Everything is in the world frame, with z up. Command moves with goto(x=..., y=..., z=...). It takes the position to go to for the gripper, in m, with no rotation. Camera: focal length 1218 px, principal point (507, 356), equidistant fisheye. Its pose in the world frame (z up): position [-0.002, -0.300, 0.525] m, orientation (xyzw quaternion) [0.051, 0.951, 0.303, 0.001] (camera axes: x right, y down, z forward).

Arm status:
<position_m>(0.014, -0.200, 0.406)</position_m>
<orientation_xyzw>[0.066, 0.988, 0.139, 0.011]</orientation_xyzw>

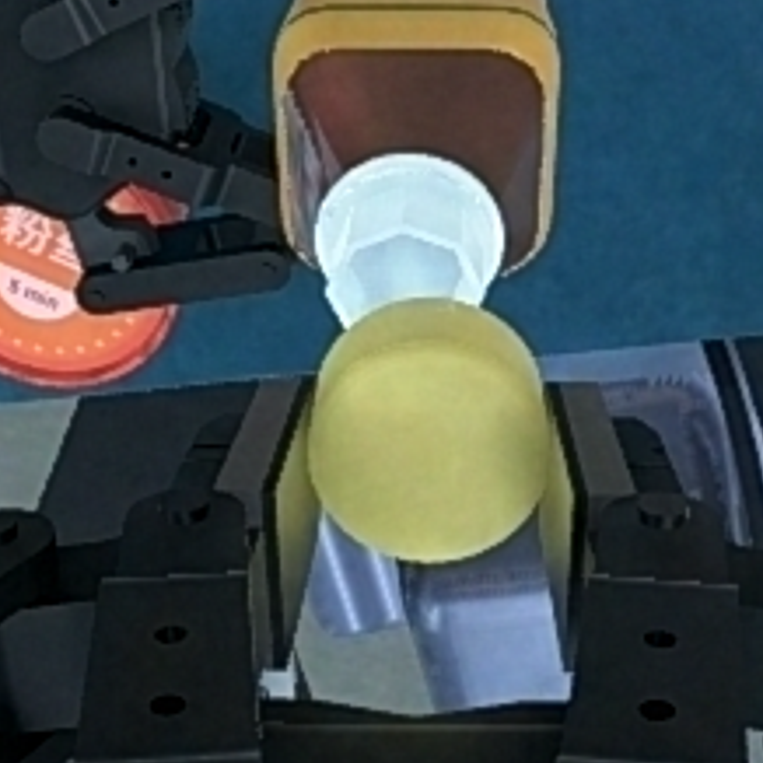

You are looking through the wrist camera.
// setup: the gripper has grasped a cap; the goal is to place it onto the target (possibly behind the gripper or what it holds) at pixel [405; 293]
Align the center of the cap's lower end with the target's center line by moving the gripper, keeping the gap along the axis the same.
goto(x=0.019, y=-0.196, z=0.406)

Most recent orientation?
[0.066, 0.988, 0.139, 0.011]

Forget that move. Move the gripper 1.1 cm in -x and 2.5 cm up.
goto(x=0.003, y=-0.200, z=0.431)
